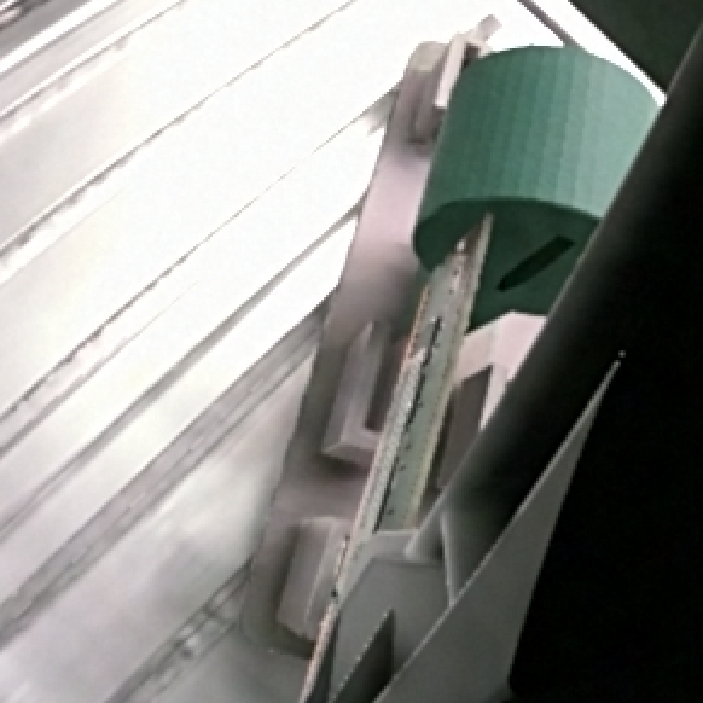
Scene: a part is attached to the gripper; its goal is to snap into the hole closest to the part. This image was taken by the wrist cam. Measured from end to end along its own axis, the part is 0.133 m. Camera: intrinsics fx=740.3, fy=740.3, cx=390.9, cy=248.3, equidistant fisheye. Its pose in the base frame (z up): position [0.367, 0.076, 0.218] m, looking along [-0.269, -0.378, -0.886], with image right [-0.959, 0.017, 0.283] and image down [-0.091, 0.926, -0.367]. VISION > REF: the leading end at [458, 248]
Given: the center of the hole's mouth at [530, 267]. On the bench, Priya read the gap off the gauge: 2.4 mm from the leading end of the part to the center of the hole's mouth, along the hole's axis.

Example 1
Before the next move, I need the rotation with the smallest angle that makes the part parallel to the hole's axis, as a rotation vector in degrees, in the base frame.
[-5, 1, 3]
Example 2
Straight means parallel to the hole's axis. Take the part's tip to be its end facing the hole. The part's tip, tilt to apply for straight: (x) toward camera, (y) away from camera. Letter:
x
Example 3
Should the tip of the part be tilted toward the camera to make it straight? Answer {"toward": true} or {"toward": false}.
{"toward": true}
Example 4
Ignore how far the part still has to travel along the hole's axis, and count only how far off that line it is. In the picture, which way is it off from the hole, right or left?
left
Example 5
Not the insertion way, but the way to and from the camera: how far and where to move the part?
6.2 mm farther from the camera
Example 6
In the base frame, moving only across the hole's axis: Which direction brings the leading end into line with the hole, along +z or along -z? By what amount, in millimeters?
-z, 0.7 mm
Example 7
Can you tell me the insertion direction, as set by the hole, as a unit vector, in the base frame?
[-0.27, -0.96, 0.00]
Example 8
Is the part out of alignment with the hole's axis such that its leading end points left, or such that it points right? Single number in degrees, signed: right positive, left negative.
1
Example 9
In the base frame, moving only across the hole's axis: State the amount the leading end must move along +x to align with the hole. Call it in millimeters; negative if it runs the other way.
-16.4
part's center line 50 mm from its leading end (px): [394, 476]
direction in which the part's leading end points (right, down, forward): [0.27, -0.81, 0.52]
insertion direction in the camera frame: [0.25, -0.87, 0.44]
